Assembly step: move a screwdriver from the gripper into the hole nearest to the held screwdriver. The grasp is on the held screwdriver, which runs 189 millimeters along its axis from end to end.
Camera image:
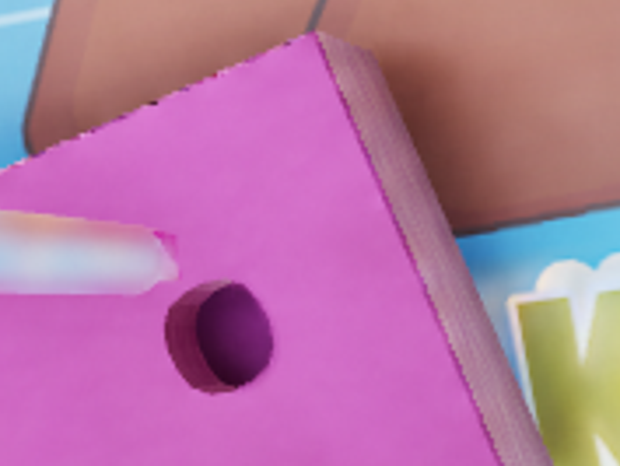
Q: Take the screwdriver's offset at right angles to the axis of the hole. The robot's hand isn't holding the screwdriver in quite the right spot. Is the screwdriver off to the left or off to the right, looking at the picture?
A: It's off to the right.
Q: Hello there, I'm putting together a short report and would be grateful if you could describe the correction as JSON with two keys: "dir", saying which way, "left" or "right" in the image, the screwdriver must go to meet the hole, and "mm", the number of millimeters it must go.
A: {"dir": "left", "mm": 3}
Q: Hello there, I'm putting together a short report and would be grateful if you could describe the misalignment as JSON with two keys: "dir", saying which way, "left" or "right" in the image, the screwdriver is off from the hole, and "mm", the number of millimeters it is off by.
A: {"dir": "right", "mm": 3}
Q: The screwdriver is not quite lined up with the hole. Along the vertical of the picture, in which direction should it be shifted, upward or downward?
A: Downward
